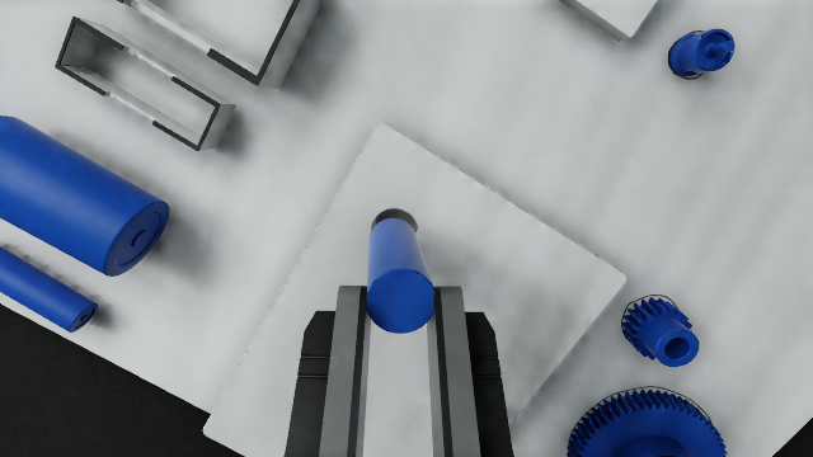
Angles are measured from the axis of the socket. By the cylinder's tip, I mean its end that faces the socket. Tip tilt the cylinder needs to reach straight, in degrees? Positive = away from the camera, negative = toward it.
-2°
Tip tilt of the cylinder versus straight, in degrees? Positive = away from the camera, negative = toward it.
+2°
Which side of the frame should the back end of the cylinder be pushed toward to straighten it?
Left
